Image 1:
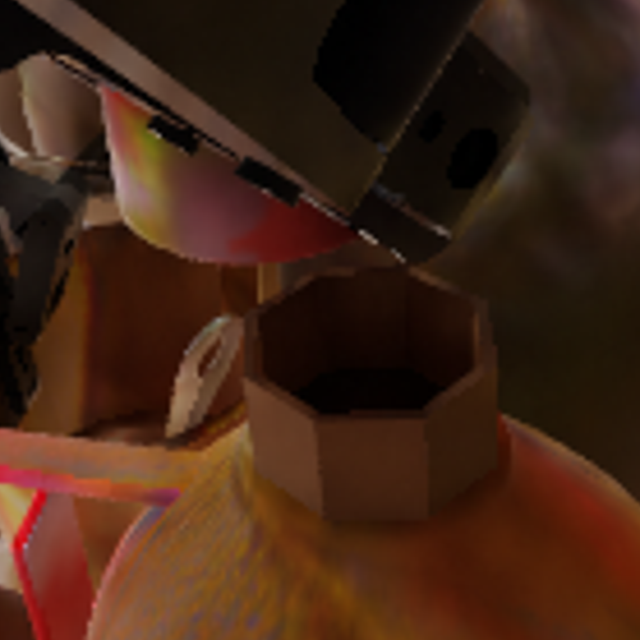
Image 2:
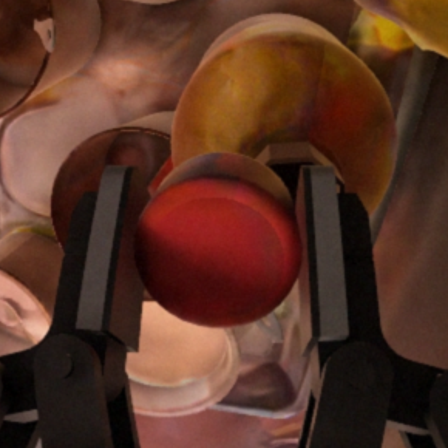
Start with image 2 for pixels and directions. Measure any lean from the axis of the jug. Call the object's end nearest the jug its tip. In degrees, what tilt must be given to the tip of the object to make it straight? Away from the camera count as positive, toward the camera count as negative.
-2°
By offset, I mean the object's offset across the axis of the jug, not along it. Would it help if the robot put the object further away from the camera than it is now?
Yes
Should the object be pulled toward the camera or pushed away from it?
pushed
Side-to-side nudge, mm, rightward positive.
18 mm
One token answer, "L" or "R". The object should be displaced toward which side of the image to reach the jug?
R
